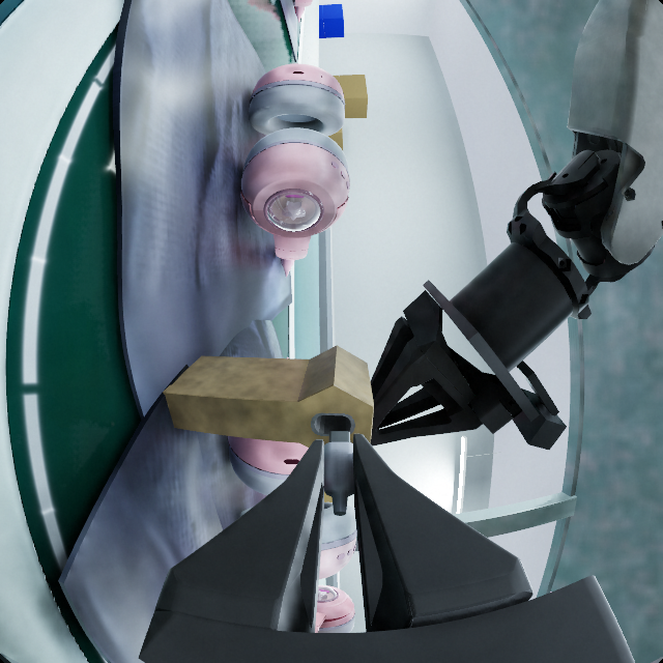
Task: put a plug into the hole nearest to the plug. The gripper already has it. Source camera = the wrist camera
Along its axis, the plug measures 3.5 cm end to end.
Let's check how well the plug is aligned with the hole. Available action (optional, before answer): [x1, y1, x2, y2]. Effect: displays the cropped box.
[240, 360, 410, 530]
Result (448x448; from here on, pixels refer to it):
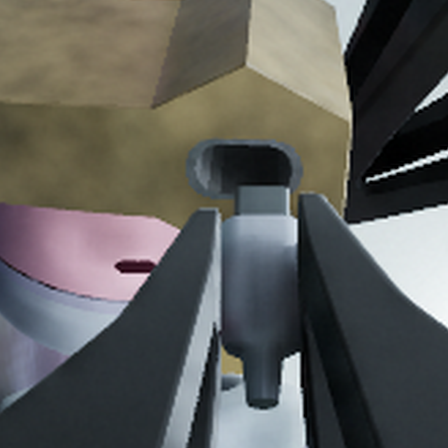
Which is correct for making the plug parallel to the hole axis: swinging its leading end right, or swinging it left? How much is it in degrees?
Right, 2°
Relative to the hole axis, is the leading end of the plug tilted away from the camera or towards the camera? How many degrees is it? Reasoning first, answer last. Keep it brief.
If it were straight, the plug would be seen about 35° from end-on
It's seen about 53° from end-on
Its tail end leans 53 - 35 = 18° away from the camera, so its leading end points towards the camera
=> Towards, 18°
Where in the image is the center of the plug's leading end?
[261, 191]
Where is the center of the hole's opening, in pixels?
[244, 170]
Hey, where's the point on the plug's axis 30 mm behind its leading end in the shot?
[262, 372]
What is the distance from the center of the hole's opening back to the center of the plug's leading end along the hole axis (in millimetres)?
5.7 mm
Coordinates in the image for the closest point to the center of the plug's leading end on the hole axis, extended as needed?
[242, 191]
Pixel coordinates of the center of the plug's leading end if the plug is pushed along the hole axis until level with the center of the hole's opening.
[262, 170]
